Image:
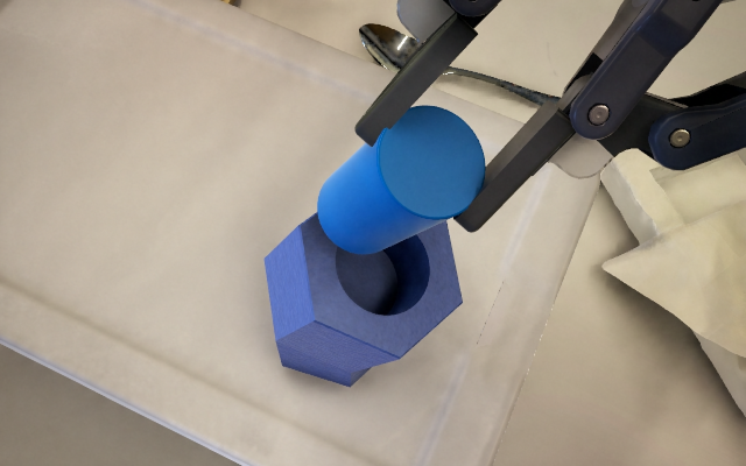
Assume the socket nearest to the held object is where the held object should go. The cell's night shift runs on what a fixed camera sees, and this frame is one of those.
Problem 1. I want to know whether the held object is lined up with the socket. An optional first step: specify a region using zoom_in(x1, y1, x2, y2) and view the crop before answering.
zoom_in(180, 60, 510, 390)
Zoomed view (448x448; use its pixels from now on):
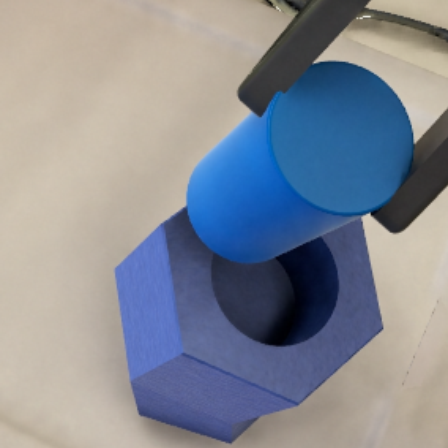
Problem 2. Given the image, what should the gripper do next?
Swing the held object's rear end 3° right and 5° up in the image, pivoting on its leading end. Shift the held object 12 mm right and 15 mm down in the image. Then slide it straight in.
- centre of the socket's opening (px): (276, 277)
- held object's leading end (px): (245, 202)
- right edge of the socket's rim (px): (338, 283)
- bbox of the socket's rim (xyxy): [211, 211, 338, 345]
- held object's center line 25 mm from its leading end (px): (281, 178)
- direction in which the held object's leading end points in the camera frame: [-0.32, 0.17, 0.93]
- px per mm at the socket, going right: 3.7
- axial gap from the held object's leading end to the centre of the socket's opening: 11 mm
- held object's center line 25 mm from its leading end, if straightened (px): (287, 168)
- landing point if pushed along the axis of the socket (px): (229, 215)
